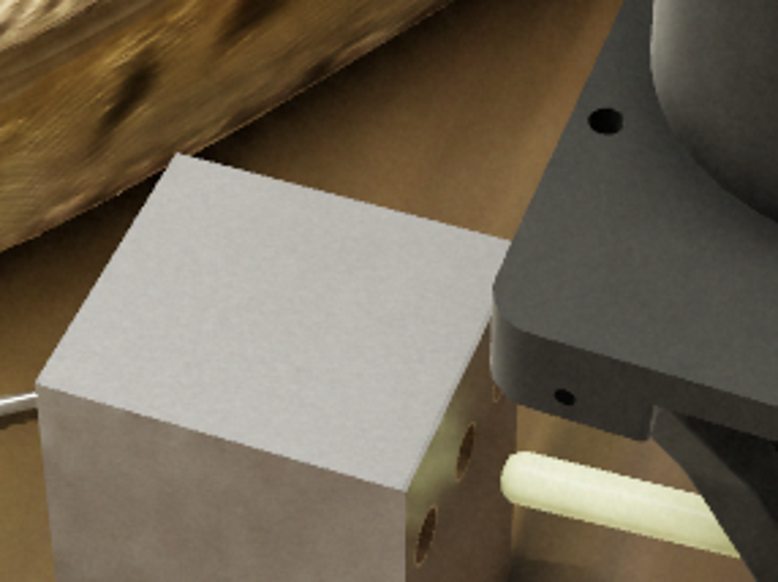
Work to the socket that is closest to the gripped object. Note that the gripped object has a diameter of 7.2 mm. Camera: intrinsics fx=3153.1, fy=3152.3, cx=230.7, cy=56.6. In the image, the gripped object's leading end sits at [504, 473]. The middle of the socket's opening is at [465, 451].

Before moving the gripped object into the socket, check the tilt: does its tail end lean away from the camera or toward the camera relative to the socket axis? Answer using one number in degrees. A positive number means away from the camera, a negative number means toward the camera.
-3
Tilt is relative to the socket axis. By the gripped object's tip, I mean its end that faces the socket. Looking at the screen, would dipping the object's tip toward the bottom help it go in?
No
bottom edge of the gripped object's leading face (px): [499, 497]
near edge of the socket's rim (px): [459, 450]
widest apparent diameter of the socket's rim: 57 px
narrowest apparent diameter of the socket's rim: 12 px
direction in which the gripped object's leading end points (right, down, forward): [-0.92, -0.19, 0.35]
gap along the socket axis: 6.4 mm
